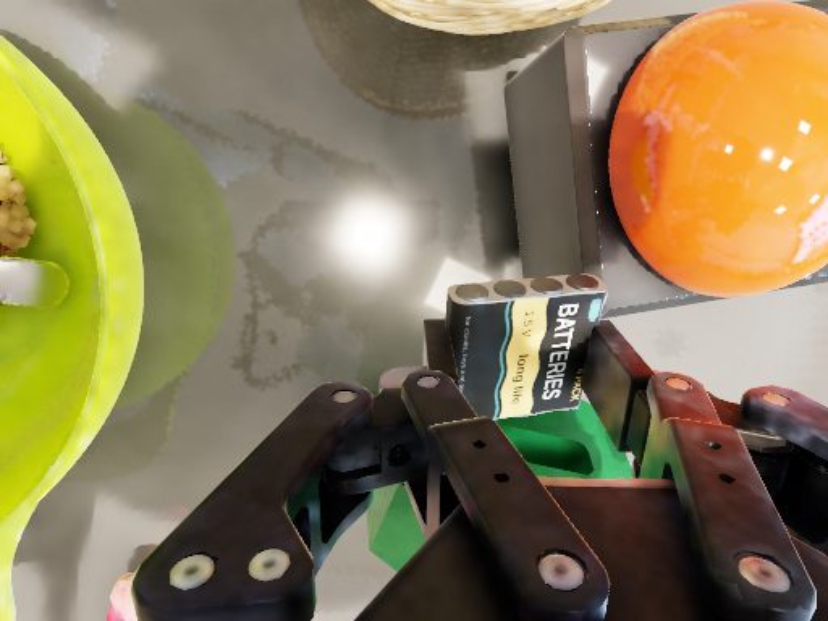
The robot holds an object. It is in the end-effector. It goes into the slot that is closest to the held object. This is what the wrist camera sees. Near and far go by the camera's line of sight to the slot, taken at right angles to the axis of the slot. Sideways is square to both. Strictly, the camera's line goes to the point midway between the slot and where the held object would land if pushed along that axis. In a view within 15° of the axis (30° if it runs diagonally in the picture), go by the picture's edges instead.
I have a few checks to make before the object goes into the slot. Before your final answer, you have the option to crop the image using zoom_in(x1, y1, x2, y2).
zoom_in(330, 260, 670, 600)
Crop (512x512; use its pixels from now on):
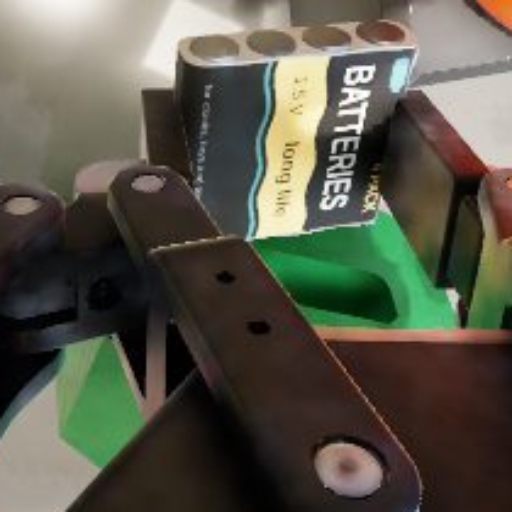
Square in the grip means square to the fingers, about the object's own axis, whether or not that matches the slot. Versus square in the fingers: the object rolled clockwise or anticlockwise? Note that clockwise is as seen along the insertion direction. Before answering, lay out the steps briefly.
Across its leading end, its midline runs from (167, 235) to (371, 207)
Square in the fingers, that would run from (164, 219) to (380, 223)
So it's rolled about 13° anticlockwise
Answer: Anticlockwise
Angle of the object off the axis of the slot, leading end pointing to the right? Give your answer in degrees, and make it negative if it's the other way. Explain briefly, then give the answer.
Leading end at (272, 221)
30 mm back along its center line: (291, 99)
If it were straight, that would be at (333, 113)
The difference has a component of 43.9 px to the left
At about 5.43 px/mm, that's 43.9 / 5.43 = 8.1 mm
Its tail end leans asin(8.1 / 30) = 16° that way, so its leading end points to the right
Answer: 16
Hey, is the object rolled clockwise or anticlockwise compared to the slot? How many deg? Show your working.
Across its leading end, its midline runs from (167, 235) to (371, 207)
Matched to the slot, that would run from (164, 218) to (380, 223)
So it's rolled about 13° anticlockwise
Answer: 13 deg anticlockwise
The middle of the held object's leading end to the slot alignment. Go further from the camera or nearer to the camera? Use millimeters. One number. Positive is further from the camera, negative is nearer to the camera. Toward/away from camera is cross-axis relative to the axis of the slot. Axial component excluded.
-3.8
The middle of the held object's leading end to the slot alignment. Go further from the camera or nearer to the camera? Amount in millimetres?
3.8 mm nearer
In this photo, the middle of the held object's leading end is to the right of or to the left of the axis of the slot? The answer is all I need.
Left
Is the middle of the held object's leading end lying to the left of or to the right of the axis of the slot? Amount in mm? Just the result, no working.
8.8 mm left
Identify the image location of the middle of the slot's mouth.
(289, 277)
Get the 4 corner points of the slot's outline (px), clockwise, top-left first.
(180, 230), (386, 275), (401, 326), (182, 280)
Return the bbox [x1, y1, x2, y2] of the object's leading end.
[160, 191, 383, 254]
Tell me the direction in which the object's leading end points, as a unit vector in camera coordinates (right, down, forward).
[-0.03, 0.86, 0.51]
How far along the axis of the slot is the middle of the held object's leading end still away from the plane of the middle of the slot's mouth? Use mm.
7.3 mm
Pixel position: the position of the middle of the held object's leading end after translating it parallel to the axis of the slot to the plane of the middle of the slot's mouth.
(259, 244)
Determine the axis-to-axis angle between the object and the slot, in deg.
16
